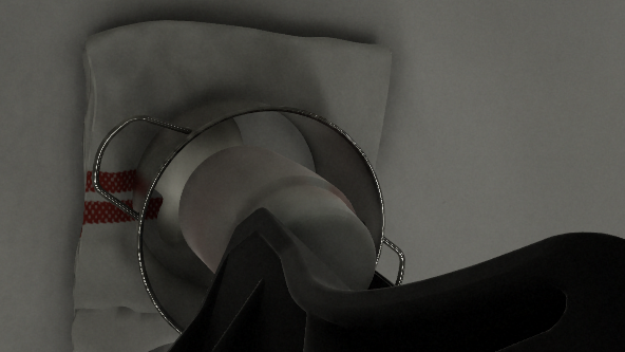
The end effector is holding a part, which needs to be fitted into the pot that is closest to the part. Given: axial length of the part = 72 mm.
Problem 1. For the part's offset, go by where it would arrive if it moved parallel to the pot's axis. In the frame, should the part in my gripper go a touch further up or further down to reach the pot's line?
down
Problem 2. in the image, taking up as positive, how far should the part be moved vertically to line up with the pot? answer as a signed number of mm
-12.5 mm
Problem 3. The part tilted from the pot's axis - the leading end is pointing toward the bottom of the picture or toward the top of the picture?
Up
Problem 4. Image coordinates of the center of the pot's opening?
(267, 234)
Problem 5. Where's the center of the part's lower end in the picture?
(243, 208)
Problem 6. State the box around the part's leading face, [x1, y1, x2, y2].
[178, 144, 303, 269]
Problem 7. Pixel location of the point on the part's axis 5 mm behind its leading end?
(246, 212)
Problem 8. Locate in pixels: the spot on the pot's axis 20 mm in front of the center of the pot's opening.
(285, 252)
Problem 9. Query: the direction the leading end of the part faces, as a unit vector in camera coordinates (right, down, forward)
[-0.28, -0.15, 0.95]
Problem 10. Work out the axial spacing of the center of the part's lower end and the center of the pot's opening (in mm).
5.8 mm
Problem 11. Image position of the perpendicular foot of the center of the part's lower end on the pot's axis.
(272, 239)
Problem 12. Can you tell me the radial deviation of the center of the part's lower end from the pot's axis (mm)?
16.6 mm
